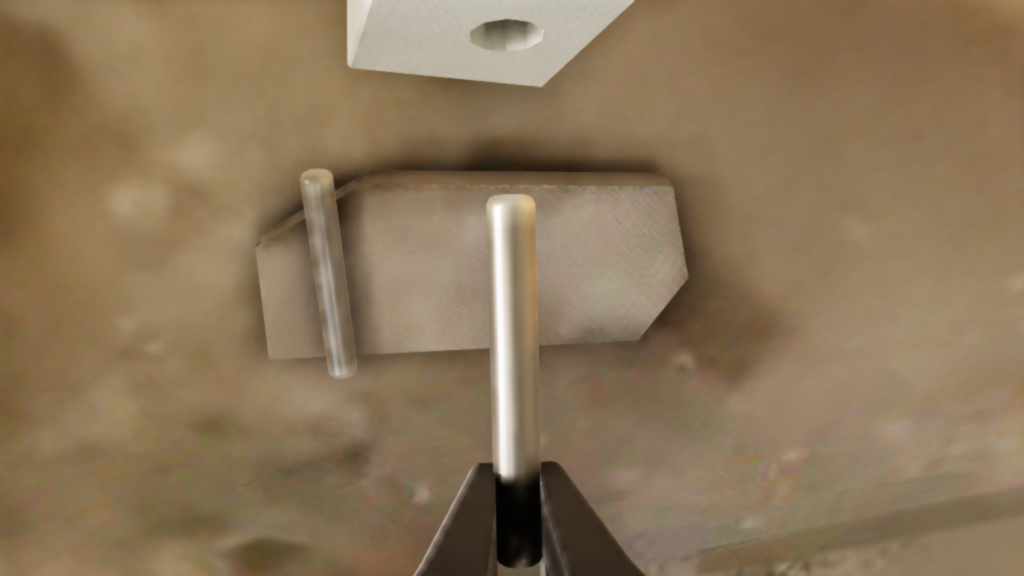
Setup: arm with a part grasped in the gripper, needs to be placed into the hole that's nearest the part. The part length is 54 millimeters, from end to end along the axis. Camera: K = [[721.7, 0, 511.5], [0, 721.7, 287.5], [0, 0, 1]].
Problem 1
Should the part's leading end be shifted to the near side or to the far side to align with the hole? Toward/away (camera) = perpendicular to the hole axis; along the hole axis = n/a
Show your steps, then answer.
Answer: Leading end at (510, 195), hole at (506, 36)
Gap along the axis ≈ 22.8 mm
Pushed straight in, it lands at (506, 41)
Its miss has a component of 5.3 px to the far side
Scale that way ≈ 2.89 px/mm
Offset = 5.3 / 2.89 = 1.8 mm
=> near side
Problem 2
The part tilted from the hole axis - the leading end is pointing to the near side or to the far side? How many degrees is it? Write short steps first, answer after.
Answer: Leading end at (510, 195)
50 mm back along its center line: (518, 535)
If it were straight, that would be at (519, 551)
The difference has a component of 12.8 px to the far side
At about 1.95 px/mm, that's 12.8 / 1.95 = 6.6 mm
Its tail end leans asin(6.6 / 50) = 8° that way, so its leading end points to the near side
=> near side, 8°
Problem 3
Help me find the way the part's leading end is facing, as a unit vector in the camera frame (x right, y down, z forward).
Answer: [-0.02, -1.00, -0.06]
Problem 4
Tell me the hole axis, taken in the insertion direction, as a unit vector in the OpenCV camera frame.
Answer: [-0.02, -1.00, 0.07]
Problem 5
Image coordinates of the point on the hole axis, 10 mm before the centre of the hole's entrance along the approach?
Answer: (508, 104)
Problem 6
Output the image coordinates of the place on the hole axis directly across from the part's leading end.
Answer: (510, 192)
